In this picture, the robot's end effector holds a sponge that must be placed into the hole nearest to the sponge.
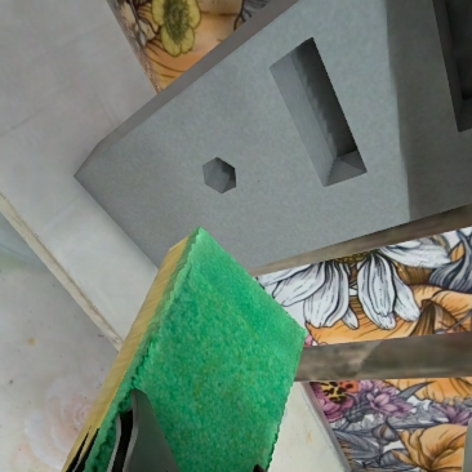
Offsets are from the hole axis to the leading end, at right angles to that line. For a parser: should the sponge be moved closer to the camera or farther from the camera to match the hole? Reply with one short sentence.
It should be moved closer to the camera.

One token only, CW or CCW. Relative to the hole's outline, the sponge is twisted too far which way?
CCW

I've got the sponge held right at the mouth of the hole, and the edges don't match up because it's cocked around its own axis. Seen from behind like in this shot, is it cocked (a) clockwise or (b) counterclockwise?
b

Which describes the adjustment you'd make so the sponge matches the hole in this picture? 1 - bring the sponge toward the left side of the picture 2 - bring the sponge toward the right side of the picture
2

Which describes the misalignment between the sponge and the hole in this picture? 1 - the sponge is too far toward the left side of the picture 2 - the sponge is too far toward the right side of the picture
1
